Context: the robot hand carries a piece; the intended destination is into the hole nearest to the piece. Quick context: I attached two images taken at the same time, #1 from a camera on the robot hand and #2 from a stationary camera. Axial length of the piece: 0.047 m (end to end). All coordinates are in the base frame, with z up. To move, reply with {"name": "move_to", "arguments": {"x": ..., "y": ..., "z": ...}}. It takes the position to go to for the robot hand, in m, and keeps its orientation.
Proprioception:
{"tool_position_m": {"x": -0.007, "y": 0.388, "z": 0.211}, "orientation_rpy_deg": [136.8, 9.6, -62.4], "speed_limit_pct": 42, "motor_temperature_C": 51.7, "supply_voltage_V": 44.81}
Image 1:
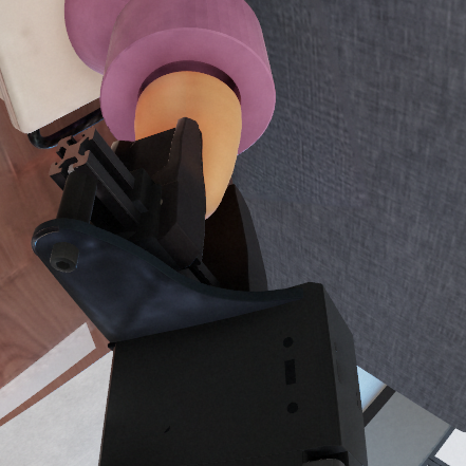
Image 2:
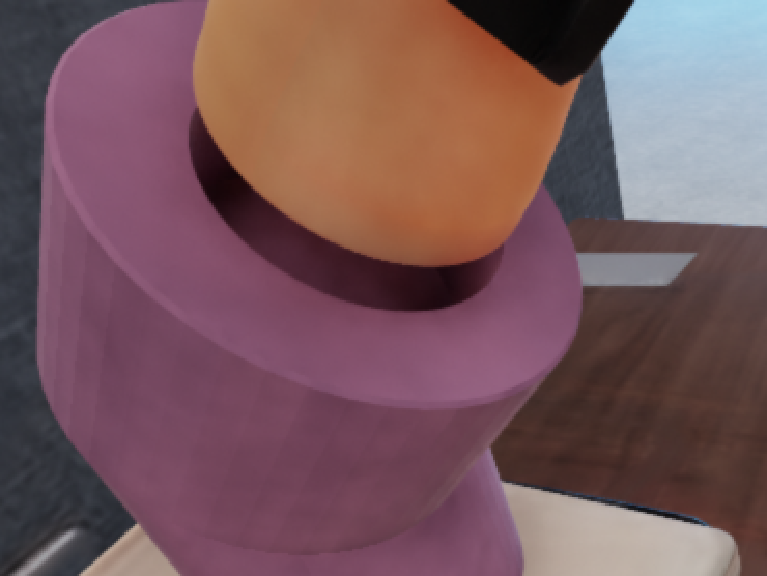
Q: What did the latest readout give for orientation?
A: [136.8, 9.6, -62.4]
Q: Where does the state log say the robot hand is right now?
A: {"x": -0.007, "y": 0.388, "z": 0.211}
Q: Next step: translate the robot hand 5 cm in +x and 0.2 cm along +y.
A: {"name": "move_to", "arguments": {"x": 0.043, "y": 0.390, "z": 0.211}}
